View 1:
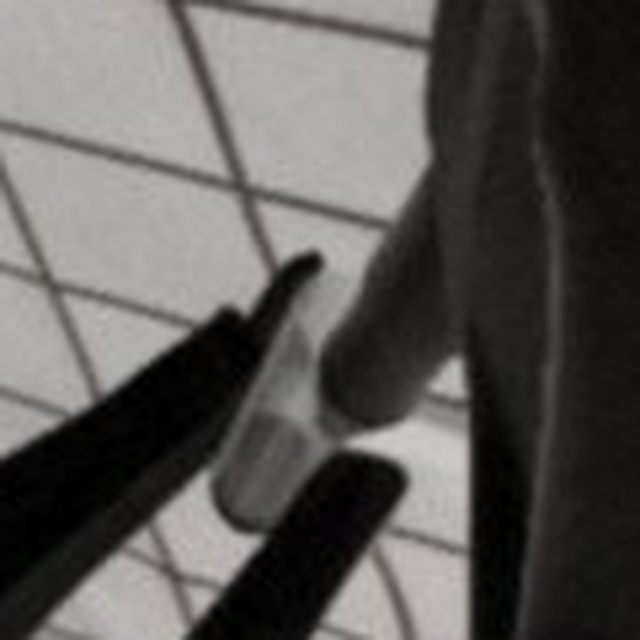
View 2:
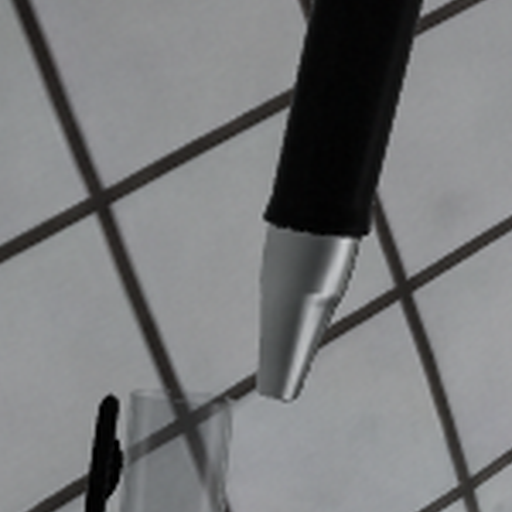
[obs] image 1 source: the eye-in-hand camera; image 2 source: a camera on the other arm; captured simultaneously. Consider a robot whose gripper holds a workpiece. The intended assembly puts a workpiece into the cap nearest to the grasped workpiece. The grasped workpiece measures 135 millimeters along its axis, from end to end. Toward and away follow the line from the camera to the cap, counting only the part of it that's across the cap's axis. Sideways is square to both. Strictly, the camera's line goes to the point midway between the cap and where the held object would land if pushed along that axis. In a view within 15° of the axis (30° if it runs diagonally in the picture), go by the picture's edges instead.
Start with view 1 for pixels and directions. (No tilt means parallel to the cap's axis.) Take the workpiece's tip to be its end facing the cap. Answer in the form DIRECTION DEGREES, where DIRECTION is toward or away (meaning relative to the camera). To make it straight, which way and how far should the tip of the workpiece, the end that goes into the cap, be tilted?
toward 9.2

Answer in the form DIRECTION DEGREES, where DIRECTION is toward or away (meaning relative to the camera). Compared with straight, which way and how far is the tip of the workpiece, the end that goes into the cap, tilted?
away 9.2

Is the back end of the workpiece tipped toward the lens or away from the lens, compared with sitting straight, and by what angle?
Toward the lens, 9.2°

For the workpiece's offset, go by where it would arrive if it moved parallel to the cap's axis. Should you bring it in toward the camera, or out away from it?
Out away from it
